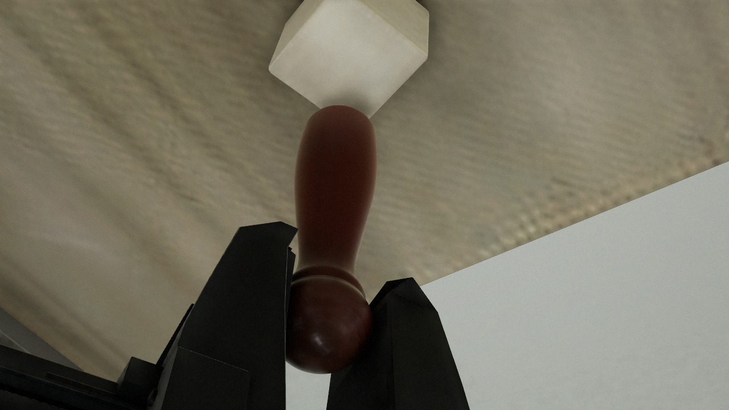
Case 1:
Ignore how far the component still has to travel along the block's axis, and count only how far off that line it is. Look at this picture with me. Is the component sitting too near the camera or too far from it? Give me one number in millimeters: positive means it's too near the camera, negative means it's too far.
-14.5 mm
